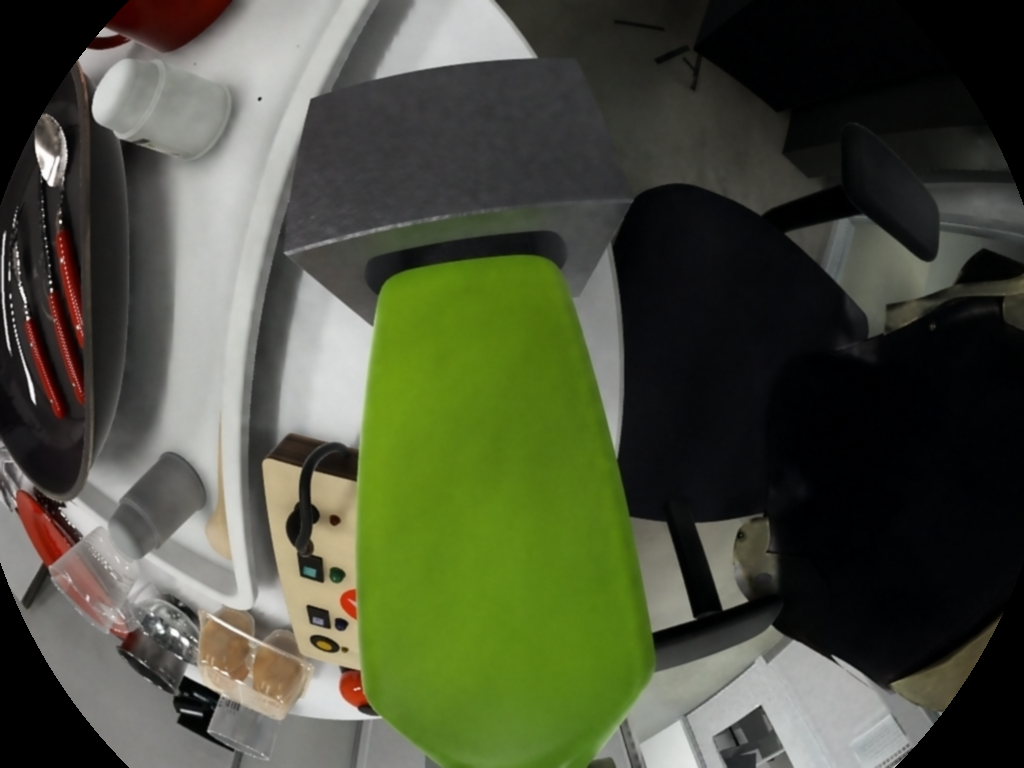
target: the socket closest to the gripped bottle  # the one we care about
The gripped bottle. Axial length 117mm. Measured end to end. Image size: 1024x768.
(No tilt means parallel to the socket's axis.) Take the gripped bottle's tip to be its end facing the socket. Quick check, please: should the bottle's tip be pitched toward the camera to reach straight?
Yes

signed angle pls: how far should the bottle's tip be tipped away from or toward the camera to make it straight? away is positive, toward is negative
-27°

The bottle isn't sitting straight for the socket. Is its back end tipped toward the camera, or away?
Toward

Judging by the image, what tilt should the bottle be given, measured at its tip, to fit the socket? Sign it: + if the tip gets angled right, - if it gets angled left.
-3°

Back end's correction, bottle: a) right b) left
a

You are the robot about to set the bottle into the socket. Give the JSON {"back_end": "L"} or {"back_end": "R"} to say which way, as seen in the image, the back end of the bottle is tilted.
{"back_end": "L"}
